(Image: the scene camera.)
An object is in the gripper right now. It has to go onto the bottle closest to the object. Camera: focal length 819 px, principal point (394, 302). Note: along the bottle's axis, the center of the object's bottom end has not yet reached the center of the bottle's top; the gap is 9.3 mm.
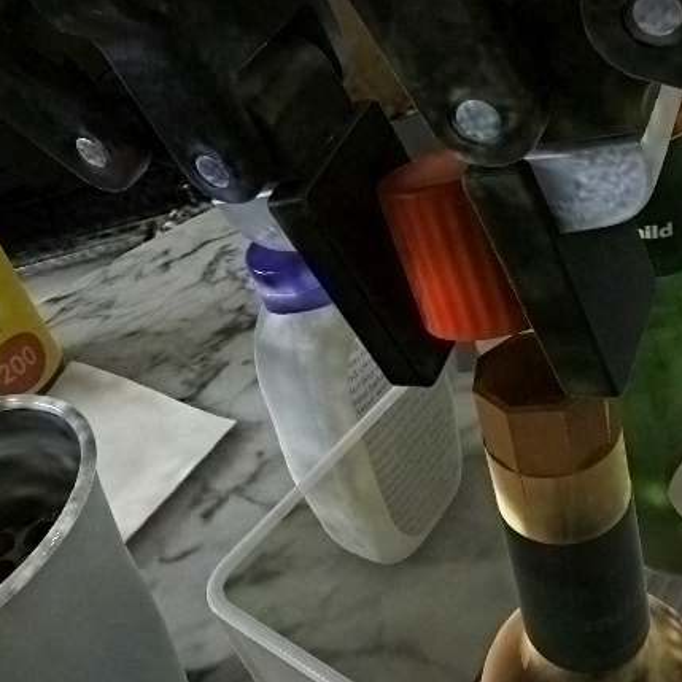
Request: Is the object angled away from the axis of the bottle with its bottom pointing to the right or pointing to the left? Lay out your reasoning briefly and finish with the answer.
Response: Bottom at (502, 304)
20 mm back along its center line: (464, 166)
If it were straight, that would be at (475, 175)
The difference has a component of 10.5 px to the left
At about 7.87 px/mm, that's 10.5 / 7.87 = 1.3 mm
Its top leans asin(1.3 / 20) = 4° that way, so its bottom points to the right
=> right
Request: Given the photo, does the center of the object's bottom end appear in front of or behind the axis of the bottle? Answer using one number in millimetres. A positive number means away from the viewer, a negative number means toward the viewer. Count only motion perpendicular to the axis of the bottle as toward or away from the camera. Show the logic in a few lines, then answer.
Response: Bottom at (502, 304), bottle at (537, 369)
Gap along the axis ≈ 9.3 mm
Pushed straight on, it lands at (513, 356)
Its miss has a component of 17.0 px away from the viewer
Scale that way ≈ 4.4 px/mm
Offset = 17.0 / 4.4 = 3.9 mm
=> +3.9
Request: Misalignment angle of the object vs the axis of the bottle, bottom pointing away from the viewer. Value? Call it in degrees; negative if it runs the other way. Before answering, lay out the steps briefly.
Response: If it were straight, the object would be seen about 56° from end-on
It's seen about 69° from end-on
Its top leans 69 - 56 = 13° away from the viewer, so its bottom points toward the viewer
=> -13
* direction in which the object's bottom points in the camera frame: [0.29, 0.90, 0.32]
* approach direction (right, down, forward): [0.24, 0.81, 0.53]
